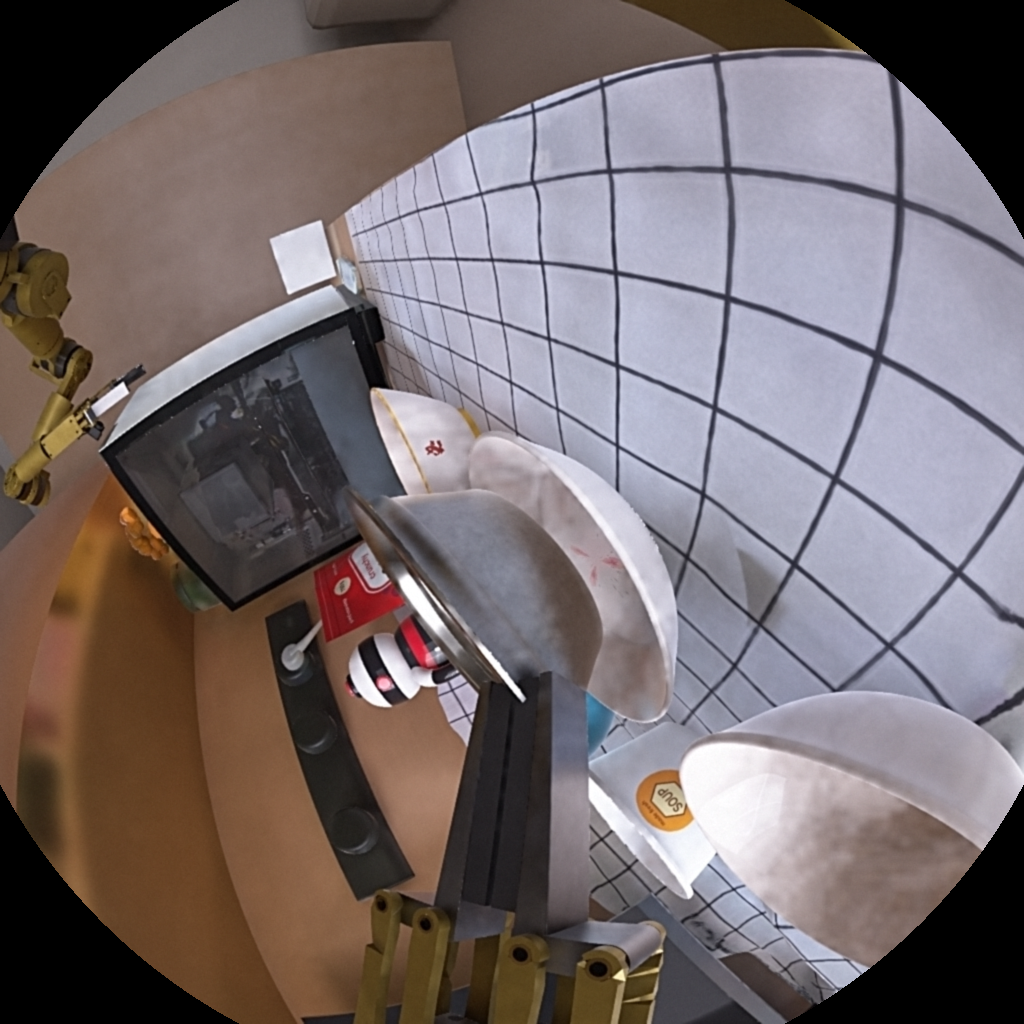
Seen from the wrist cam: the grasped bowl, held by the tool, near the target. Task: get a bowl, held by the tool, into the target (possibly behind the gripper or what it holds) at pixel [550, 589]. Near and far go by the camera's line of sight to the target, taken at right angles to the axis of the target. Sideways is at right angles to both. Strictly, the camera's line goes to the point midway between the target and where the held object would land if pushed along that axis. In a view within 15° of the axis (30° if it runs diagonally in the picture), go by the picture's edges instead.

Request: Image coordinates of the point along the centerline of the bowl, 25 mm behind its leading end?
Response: [492, 603]

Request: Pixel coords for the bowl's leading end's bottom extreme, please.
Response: [591, 648]

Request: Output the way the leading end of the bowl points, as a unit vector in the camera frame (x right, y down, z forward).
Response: [0.75, -0.54, 0.39]

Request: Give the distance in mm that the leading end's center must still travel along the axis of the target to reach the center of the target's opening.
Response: 12.1 mm

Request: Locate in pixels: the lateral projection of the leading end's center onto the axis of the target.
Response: [532, 599]

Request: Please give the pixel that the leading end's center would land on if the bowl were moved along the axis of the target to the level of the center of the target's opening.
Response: [549, 562]

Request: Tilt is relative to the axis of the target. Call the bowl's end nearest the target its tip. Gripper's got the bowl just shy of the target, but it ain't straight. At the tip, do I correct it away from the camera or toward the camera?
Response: Toward

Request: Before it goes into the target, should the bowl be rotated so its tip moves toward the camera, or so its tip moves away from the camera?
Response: It should be rotated so its tip moves toward the camera.

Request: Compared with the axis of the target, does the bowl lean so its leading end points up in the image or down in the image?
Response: up

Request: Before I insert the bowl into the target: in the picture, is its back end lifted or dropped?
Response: Dropped

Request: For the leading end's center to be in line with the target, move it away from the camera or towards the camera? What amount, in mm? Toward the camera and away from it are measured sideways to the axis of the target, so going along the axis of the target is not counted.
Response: 23.9 mm away

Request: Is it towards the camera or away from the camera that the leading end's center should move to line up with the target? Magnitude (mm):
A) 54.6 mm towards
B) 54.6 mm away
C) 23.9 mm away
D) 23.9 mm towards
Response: C
